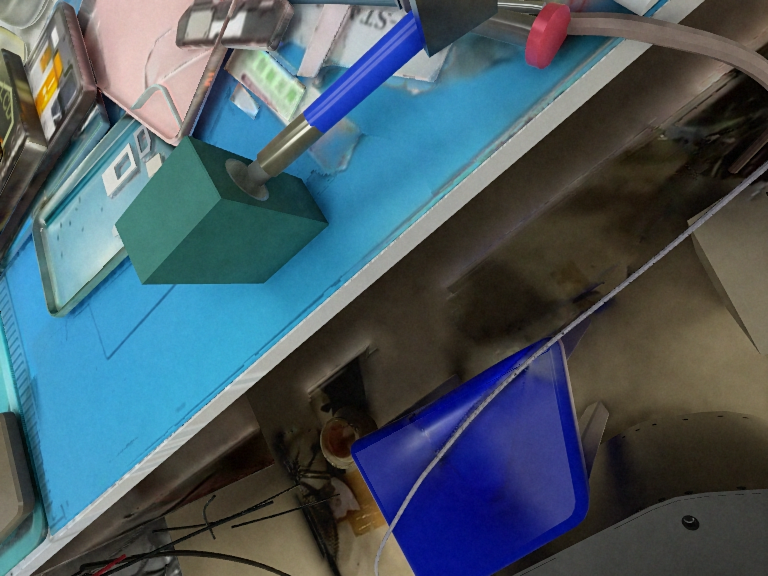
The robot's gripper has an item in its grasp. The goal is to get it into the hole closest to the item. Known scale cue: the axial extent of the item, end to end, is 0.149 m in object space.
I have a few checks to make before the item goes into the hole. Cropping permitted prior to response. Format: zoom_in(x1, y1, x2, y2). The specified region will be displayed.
zoom_in(180, 80, 330, 230)
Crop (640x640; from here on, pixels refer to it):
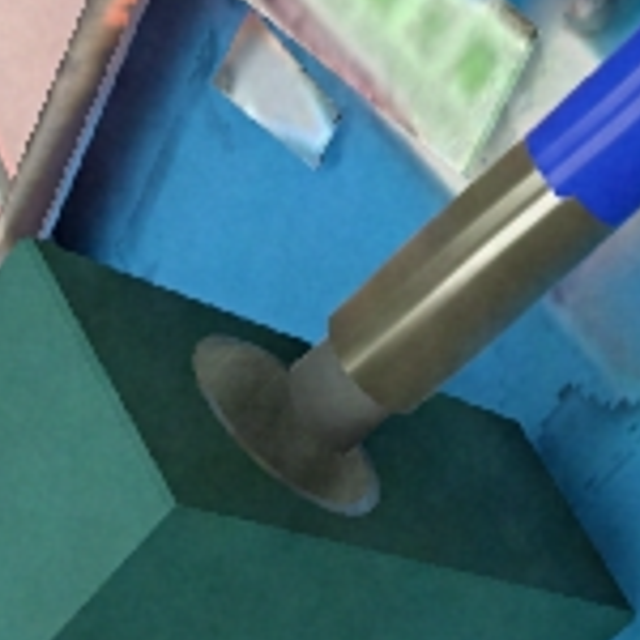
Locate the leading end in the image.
(320, 409)
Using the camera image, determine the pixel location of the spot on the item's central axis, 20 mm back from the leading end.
(502, 245)
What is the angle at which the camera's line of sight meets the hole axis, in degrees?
65
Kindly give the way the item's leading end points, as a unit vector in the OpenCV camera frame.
[-0.78, 0.47, 0.40]
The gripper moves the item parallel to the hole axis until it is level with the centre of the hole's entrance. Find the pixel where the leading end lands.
(306, 424)
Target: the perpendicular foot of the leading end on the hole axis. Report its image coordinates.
(304, 409)
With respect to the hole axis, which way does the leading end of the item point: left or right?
Left
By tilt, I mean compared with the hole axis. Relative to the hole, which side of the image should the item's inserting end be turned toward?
Right
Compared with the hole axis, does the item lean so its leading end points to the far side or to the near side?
Far side
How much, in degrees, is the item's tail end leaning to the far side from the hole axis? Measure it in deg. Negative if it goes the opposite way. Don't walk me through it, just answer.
-5
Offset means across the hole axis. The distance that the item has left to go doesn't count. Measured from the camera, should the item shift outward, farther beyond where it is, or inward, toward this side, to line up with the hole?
Inward
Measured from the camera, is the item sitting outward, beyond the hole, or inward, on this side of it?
Outward
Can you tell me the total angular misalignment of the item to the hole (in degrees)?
6
